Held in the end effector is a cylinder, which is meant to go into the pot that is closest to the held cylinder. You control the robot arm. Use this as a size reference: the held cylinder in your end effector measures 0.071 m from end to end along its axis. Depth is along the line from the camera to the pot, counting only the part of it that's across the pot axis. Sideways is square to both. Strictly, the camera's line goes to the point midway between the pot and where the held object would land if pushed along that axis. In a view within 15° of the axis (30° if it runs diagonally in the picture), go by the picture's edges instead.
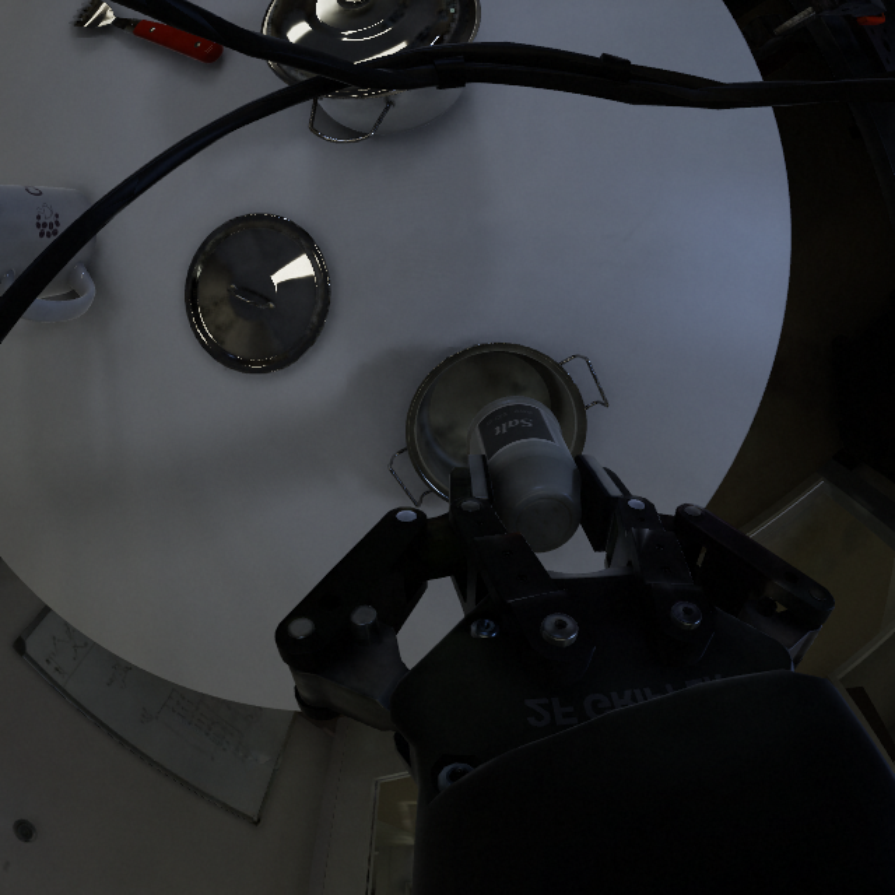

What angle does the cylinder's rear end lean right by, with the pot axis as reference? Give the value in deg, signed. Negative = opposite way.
-0.4
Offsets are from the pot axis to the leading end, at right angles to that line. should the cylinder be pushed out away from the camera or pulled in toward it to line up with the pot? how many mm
pushed out away from the camera, 6 mm
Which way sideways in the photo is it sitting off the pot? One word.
right
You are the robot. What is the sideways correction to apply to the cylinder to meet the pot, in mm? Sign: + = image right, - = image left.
-6 mm
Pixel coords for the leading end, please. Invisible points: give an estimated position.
(513, 441)
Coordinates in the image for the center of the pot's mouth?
(498, 434)
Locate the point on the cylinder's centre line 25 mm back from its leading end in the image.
(521, 463)
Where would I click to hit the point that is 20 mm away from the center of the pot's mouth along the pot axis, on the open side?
(502, 449)
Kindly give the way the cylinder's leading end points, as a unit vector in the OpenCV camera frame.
[0.00, -0.39, 0.92]
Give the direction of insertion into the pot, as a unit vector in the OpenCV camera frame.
[-0.01, -0.39, 0.92]
